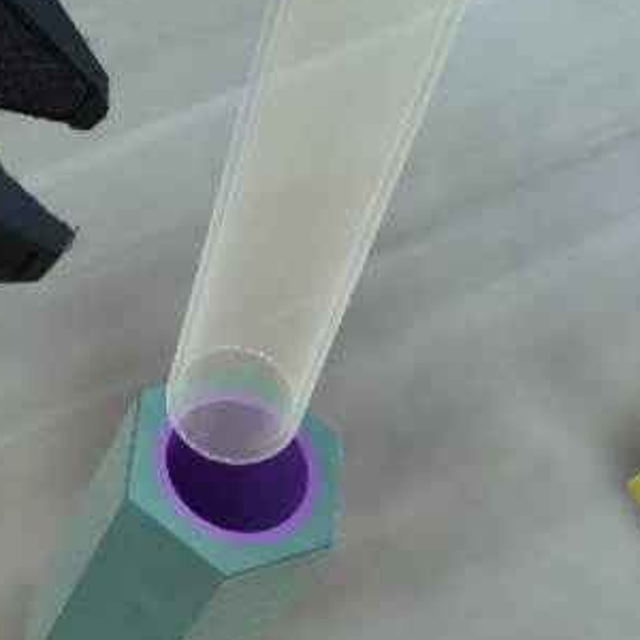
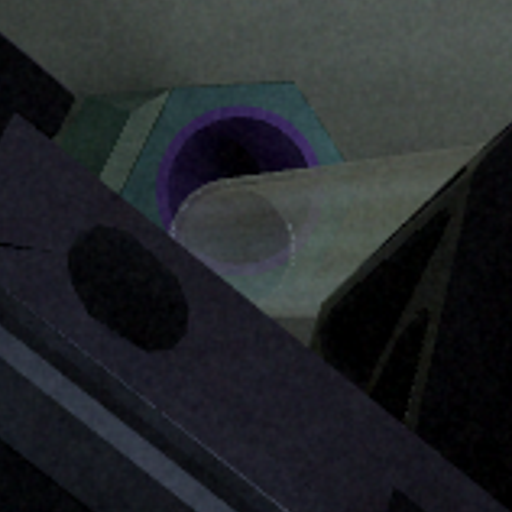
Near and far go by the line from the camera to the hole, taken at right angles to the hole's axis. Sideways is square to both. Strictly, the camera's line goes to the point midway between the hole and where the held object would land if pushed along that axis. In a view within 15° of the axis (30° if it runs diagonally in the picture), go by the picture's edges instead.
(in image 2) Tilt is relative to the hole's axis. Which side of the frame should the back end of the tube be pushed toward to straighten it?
Left
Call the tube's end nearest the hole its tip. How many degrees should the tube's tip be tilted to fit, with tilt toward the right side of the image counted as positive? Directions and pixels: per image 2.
10°
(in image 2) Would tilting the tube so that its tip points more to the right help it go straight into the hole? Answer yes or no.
yes
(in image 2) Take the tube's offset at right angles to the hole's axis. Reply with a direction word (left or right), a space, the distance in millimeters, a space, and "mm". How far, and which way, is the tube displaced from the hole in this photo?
left 1 mm
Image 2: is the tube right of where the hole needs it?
no
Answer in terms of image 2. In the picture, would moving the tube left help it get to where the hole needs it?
No
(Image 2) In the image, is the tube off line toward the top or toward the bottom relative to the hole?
Toward the bottom
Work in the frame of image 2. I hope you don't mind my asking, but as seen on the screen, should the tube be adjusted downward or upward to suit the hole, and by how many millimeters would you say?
Upward, 6 mm
